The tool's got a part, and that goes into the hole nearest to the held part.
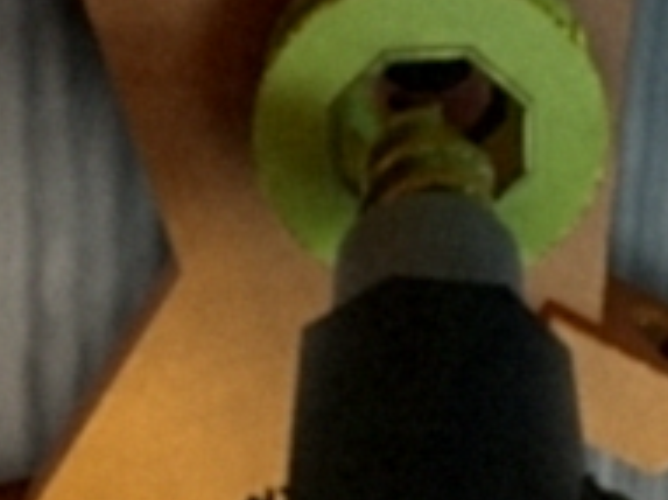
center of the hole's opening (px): [430, 143]
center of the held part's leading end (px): [425, 152]
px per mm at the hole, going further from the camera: 9.4
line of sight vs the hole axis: 27 degrees
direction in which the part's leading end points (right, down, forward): [-0.03, -0.52, 0.85]
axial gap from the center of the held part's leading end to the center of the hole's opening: 1.6 mm
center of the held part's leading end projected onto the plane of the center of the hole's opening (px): [425, 144]
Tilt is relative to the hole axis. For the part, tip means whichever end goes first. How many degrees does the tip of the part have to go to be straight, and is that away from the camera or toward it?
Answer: 11°, away from the camera
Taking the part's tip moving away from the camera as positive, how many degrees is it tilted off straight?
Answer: -11°
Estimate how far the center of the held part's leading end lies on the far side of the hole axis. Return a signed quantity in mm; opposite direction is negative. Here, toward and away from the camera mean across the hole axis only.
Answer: 0.1
